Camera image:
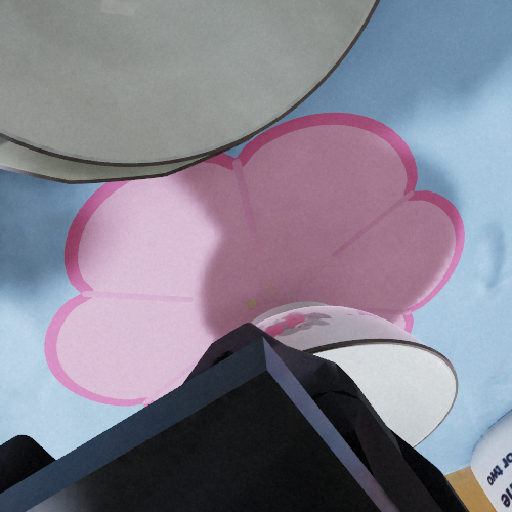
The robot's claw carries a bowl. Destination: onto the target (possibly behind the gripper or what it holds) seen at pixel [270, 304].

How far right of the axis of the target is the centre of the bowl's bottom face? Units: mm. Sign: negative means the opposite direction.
1.5

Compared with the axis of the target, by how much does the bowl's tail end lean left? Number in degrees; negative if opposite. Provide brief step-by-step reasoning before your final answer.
Leading end at (290, 339)
10 mm back along its center line: (298, 361)
If it were straight, that would be at (300, 360)
The difference has a component of 2.9 px left
At about 2.9 px/mm, that's 2.9 / 2.9 = 1.0 mm
Its tail end leans asin(1.0 / 10) = 6° that way, so its leading end points right
Answer: 6

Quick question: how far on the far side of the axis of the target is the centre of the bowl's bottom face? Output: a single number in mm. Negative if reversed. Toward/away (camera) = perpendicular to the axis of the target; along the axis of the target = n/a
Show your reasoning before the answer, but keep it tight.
Leading end at (290, 339), target at (270, 304)
Gap along the axis ≈ 14.7 mm
Pushed straight on, it lands at (277, 310)
Its miss has a component of 8.5 px away from the camera
Scale that way ≈ 1.76 px/mm
Offset = 8.5 / 1.76 = 4.8 mm
Answer: 4.8

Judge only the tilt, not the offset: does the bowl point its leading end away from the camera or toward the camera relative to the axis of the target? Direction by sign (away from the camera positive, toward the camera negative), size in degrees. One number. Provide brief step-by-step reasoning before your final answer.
Leading end at (290, 339)
10 mm back along its center line: (298, 361)
If it were straight, that would be at (300, 360)
The difference has a component of 0.7 px away from the camera
At about 1.7 px/mm, that's 0.7 / 1.7 = 0.4 mm
Its tail end leans asin(0.4 / 10) = 2° that way, so its leading end points toward the camera
Answer: -2

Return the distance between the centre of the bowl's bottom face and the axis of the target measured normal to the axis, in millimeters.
5.0 mm
